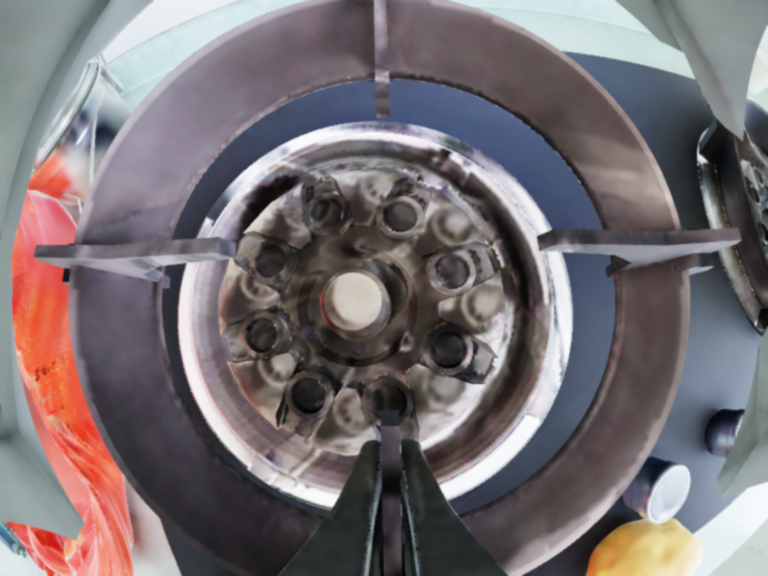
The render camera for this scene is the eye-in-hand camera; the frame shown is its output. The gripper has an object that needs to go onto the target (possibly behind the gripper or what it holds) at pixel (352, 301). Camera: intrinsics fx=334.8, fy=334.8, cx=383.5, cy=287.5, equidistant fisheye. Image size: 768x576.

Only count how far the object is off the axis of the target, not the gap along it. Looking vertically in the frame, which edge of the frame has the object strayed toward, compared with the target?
The top edge

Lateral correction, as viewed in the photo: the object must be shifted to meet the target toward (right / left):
Left

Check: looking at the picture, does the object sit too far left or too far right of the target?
Too far right

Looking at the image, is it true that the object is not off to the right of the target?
No
